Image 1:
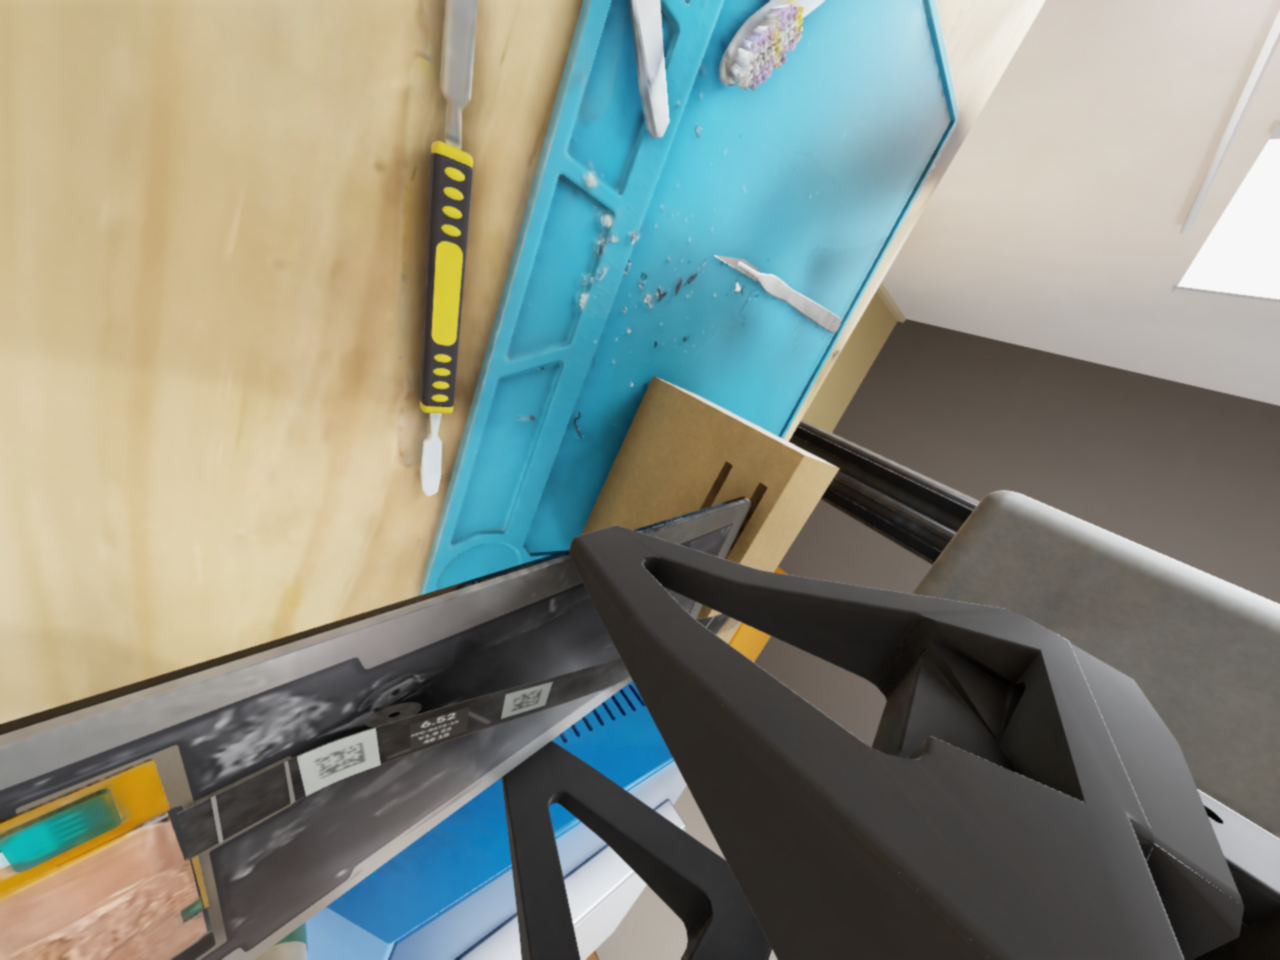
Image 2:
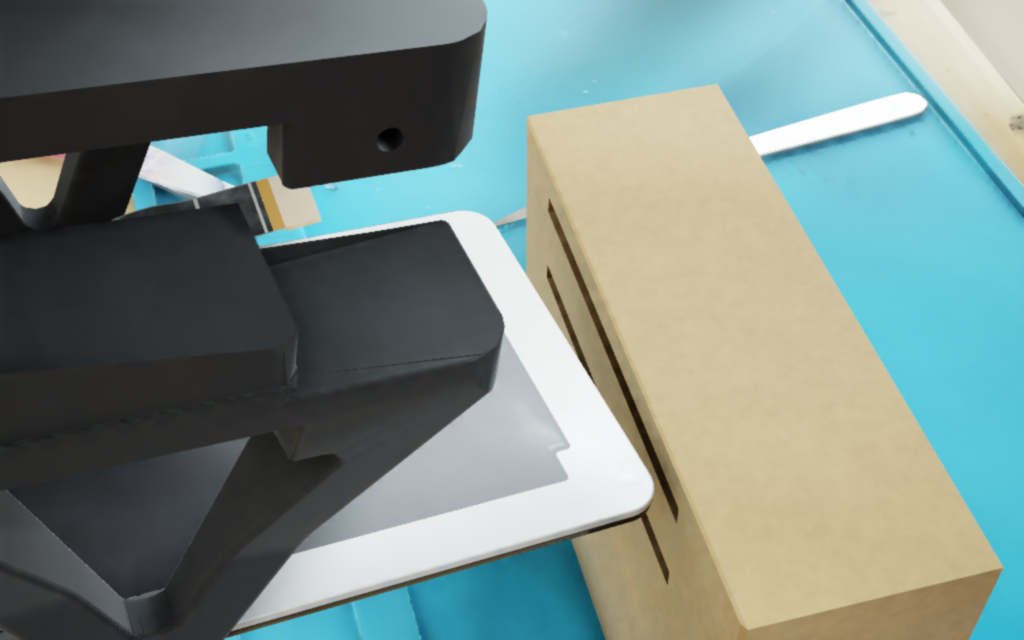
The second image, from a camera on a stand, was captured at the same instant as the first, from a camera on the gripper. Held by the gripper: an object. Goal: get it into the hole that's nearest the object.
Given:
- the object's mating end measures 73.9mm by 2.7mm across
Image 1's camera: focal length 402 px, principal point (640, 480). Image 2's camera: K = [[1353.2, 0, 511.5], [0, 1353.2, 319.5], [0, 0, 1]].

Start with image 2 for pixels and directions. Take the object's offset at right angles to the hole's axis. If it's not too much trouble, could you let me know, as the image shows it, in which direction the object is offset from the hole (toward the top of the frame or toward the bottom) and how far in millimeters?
Toward the top of the frame, 1.3 mm
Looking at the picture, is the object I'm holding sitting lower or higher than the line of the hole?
higher
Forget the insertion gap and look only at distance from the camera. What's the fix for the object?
Move it away from the camera.
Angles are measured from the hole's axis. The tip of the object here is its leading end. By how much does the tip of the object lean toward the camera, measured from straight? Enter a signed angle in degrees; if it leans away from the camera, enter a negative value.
-12°
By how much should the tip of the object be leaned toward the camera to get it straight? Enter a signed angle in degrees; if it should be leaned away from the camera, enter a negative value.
12°
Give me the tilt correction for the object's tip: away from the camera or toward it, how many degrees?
Toward the camera, 12°
